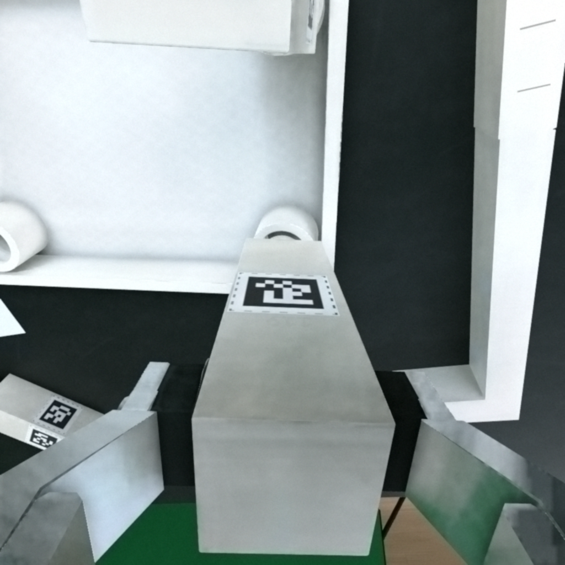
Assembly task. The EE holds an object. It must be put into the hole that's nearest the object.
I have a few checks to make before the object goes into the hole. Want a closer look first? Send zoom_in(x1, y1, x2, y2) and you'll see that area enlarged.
zoom_in(190, 170, 390, 370)
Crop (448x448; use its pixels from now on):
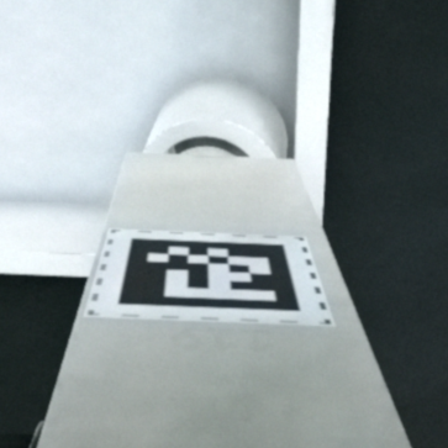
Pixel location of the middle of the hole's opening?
x=207, y=187
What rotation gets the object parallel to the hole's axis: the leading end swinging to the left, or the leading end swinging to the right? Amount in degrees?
Right, 5°
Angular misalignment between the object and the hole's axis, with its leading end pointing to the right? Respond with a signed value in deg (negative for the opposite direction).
-5
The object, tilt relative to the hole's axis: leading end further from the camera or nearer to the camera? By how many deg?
Further, 11°
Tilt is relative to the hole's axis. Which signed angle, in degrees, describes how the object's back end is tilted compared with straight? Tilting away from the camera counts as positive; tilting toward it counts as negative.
-11°
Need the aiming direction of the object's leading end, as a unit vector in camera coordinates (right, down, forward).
[-0.01, -0.37, 0.93]
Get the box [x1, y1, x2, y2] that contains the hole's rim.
[152, 136, 262, 234]
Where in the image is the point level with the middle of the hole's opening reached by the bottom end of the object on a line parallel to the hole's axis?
x=208, y=179
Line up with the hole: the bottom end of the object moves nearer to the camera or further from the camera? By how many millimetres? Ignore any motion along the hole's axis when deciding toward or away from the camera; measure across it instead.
Further, 2.0 mm
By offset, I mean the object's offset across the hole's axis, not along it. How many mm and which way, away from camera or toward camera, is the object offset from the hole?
2.0 mm toward the camera.
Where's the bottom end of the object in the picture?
x=205, y=191
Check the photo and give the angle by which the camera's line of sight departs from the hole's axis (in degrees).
28°
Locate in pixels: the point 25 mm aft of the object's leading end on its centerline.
x=206, y=232
